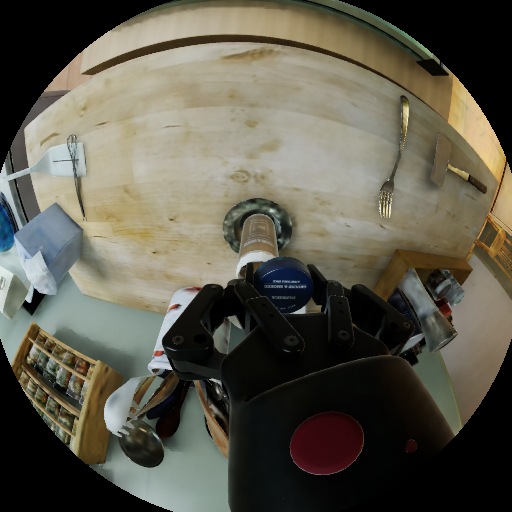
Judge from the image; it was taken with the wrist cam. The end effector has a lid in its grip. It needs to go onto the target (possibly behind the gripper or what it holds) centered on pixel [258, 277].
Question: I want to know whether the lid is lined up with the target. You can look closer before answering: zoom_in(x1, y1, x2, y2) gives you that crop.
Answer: zoom_in(190, 190, 340, 340)
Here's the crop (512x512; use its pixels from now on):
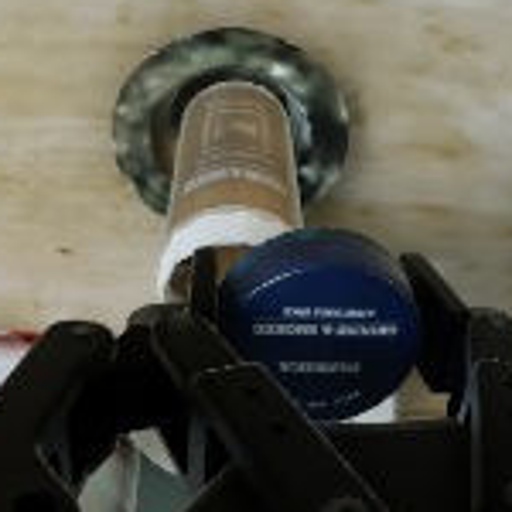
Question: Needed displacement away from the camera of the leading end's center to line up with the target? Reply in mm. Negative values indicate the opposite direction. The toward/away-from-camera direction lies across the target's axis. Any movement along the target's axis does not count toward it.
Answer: +14
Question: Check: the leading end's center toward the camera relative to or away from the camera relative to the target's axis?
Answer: toward
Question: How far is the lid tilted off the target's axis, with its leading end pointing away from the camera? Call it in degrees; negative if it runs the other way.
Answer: +10.0
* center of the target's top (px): (233, 297)
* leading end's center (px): (312, 315)
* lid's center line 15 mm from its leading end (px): (321, 351)
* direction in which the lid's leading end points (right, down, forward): [-0.02, -0.47, 0.88]
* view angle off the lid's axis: 37.1°
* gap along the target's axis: 22 mm
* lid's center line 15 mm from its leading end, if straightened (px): (318, 359)
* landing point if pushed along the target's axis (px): (305, 259)
